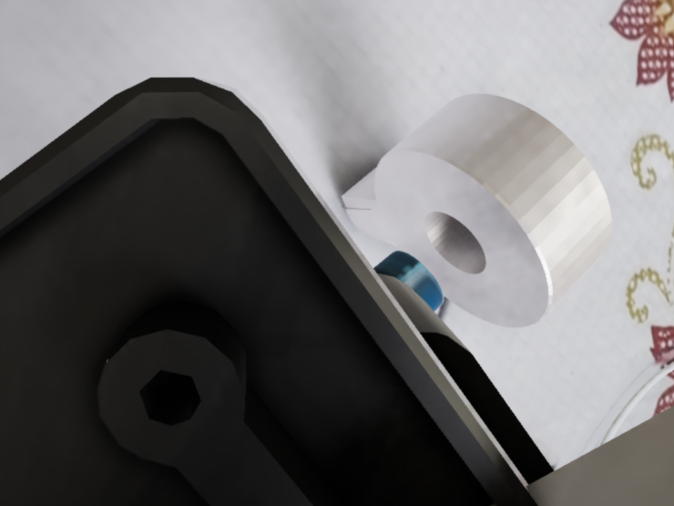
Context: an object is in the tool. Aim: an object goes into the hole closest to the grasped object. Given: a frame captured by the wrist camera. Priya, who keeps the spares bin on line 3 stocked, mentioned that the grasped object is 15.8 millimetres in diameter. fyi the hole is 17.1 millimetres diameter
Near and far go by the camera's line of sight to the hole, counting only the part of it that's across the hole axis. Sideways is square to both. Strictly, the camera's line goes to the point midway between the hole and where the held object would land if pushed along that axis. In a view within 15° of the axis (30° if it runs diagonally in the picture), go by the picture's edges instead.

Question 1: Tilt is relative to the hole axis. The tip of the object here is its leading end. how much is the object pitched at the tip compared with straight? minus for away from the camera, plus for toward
+2°
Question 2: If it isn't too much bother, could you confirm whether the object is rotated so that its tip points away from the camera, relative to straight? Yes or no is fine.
No
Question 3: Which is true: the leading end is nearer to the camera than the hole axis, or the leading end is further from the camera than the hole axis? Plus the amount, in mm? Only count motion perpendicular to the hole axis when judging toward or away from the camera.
Nearer, 3 mm
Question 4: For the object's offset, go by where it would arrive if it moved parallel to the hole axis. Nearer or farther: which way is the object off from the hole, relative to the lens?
Nearer
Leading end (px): (417, 278)
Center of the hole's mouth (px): (454, 243)
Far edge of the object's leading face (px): (407, 287)
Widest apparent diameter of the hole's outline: 79 px
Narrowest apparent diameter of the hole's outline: 38 px
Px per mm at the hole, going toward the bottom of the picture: 4.6
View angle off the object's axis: 68°
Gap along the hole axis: 14 mm
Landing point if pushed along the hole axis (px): (459, 238)
